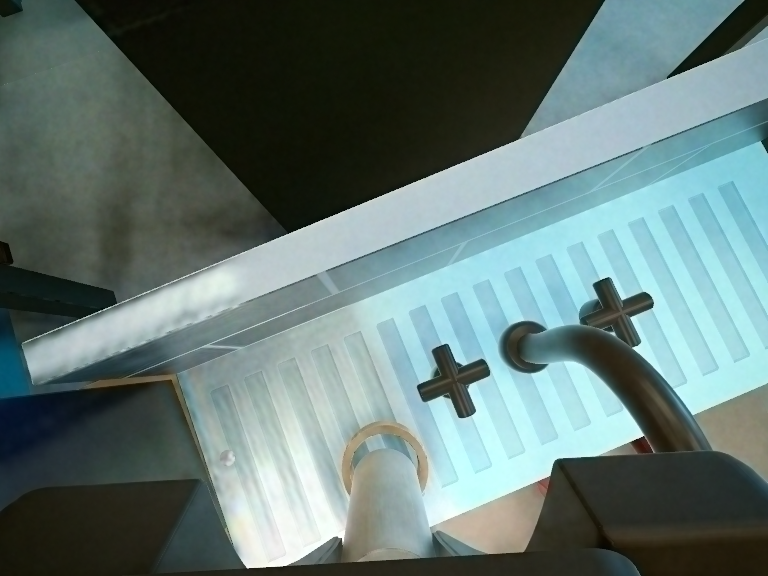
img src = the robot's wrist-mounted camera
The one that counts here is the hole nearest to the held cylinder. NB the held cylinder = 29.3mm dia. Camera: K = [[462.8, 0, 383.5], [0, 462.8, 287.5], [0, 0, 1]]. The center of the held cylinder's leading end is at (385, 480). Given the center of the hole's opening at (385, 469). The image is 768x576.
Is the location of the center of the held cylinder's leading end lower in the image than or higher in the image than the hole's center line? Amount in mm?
lower, 3.6 mm

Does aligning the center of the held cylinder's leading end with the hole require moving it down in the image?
no

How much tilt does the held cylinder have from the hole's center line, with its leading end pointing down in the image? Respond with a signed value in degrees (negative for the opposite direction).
-6

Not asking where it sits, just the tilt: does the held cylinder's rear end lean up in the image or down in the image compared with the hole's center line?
down

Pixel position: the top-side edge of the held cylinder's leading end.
(385, 447)

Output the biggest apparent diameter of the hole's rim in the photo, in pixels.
73 px

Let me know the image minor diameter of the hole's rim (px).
69 px

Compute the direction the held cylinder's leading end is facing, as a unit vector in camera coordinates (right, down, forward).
[-0.01, 0.05, 1.00]

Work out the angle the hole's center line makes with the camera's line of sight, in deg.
13 deg

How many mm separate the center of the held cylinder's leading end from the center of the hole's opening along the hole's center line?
Unclear when looking along the axis: roughly 0 to 14 mm. A side view would help.

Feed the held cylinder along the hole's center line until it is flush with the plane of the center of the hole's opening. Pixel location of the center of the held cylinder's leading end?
(385, 477)

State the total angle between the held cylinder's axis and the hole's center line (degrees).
6 deg
